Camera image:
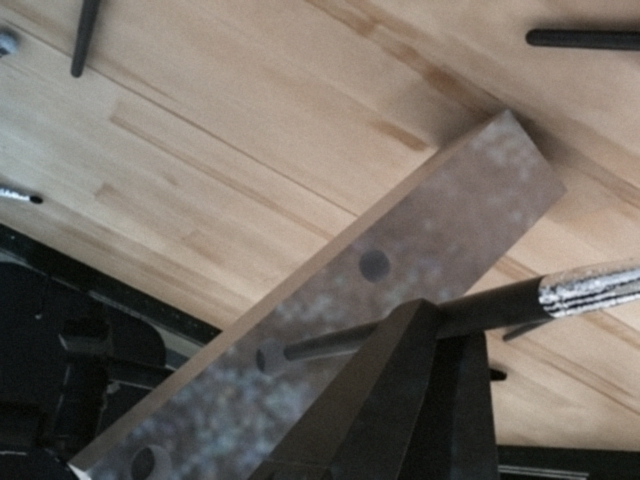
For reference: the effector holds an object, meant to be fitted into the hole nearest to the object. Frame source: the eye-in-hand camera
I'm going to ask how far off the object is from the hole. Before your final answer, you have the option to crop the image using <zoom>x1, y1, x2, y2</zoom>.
<zoom>230, 290, 350, 410</zoom>
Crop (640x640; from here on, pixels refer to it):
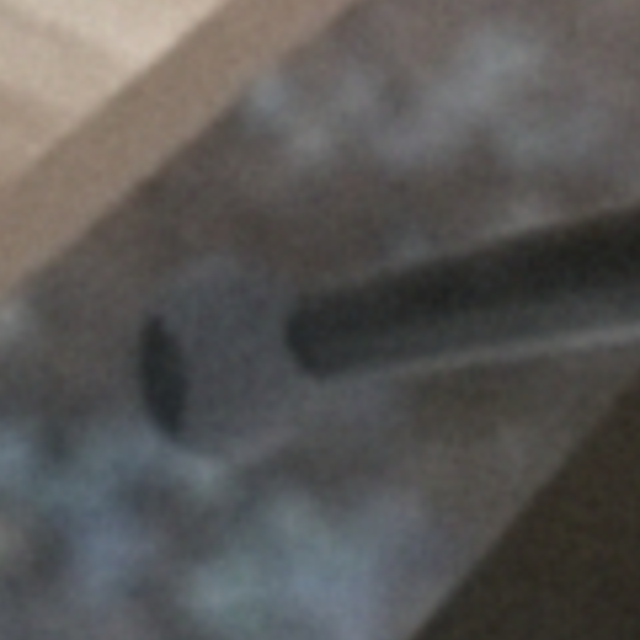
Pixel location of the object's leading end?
(314, 336)
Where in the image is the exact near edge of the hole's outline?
(132, 381)
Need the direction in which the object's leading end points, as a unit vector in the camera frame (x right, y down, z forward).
[-0.39, 0.21, 0.90]
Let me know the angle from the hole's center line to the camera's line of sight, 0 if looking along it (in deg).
20
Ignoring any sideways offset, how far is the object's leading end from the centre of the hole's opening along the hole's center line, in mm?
1.0 mm
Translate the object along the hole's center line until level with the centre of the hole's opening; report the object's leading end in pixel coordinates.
(307, 338)
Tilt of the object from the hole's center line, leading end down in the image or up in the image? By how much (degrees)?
0°
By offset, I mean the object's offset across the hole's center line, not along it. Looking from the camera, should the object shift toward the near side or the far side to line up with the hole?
Near side
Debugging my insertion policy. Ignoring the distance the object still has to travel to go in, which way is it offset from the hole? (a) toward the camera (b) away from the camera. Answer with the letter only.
b
